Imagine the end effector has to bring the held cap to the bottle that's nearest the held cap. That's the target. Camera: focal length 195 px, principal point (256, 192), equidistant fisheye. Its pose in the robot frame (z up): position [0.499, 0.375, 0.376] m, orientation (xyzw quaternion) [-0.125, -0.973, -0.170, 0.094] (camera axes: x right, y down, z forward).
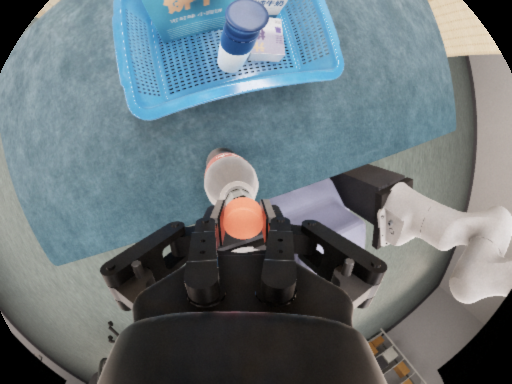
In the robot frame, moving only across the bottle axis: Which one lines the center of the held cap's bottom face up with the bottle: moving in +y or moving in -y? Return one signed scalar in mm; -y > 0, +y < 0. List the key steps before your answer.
Move right ≈ 0.2 mm, along [-0.99, -0.11, 0.00]
Move away from the camera ≈ -1.8 mm, along [-0.11, 0.99, 0.00]
y: 0.2 × -0.11 + -1.8 × 0.99 = -1.8 mm
Final answer: 1.8

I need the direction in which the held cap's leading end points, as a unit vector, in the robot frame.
[-0.20, -0.16, -0.97]

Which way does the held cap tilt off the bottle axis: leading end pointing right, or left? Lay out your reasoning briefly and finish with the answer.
Leading end at (243, 212)
10 mm back along its center line: (243, 219)
If it were straight, that would be at (245, 217)
The difference has a component of 2.9 px left
At about 1.34 px/mm, that's 2.9 / 1.34 = 2.2 mm
Its tail end leans asin(2.2 / 10) = 13° that way, so its leading end points right
Final answer: Right

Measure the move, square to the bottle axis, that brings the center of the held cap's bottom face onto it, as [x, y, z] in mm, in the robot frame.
[0.0, -1.8, 0.0]
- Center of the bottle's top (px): (241, 207)
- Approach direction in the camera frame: [-0.23, -0.31, 0.92]
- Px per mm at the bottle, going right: 1.2
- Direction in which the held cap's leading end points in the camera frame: [-0.07, -0.50, 0.86]
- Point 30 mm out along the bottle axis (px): (248, 224)
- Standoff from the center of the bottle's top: 5.3 mm
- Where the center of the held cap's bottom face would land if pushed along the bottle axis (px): (242, 209)
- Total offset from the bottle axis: 1.8 mm
